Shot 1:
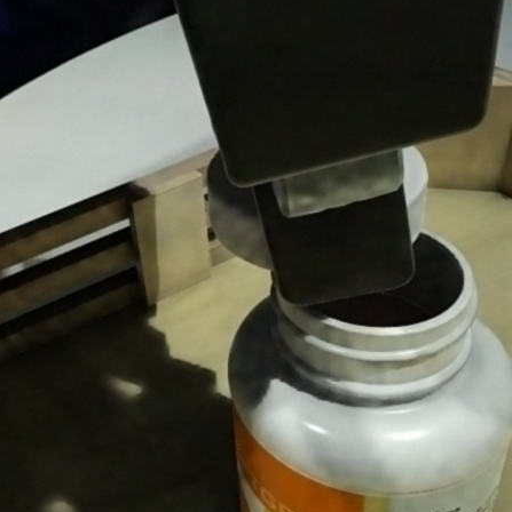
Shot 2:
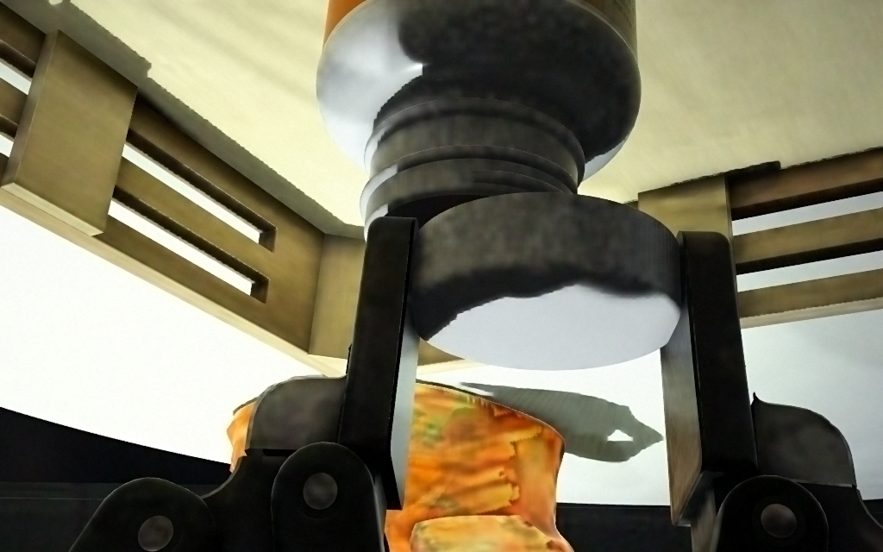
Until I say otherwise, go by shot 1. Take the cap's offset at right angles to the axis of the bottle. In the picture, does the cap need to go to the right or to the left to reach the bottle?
It needs to go to the right.
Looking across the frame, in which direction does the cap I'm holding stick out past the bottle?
To the left.
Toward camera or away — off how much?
9.1 mm away from the camera.
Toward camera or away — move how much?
9.1 mm toward the camera.
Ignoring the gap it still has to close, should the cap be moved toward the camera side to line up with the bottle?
Yes
